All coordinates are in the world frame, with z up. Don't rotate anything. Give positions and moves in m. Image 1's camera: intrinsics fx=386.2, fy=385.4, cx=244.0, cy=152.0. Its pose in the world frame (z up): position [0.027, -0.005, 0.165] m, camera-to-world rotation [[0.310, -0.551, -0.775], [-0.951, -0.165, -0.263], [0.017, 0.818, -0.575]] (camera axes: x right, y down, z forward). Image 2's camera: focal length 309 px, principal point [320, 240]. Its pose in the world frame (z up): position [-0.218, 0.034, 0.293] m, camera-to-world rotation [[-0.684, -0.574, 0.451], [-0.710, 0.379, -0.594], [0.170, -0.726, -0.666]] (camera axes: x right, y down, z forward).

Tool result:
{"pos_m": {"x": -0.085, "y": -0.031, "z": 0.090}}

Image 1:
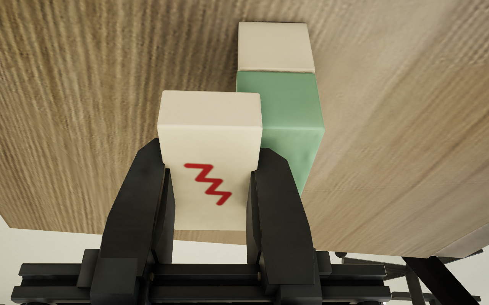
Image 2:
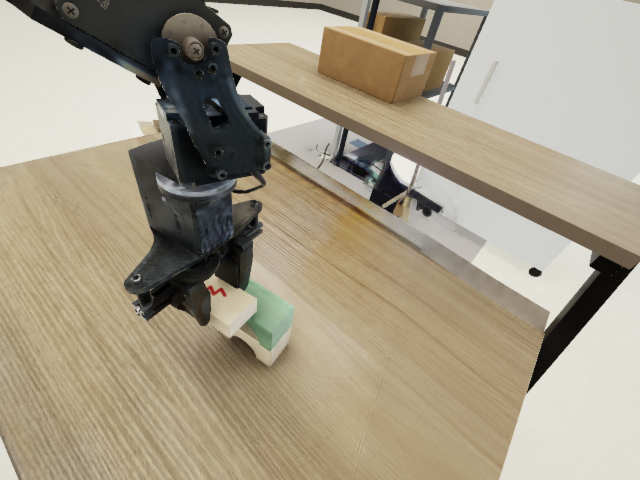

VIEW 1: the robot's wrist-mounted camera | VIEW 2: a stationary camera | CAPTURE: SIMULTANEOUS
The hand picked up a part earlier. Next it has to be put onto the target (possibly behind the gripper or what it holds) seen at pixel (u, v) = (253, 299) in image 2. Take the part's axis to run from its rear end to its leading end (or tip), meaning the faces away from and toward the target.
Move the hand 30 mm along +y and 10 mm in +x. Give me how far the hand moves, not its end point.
{"x": 0.010, "y": 0.030, "z": 0.000}
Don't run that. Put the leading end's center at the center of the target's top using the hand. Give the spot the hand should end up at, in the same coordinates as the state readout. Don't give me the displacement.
{"x": -0.097, "y": -0.058, "z": 0.088}
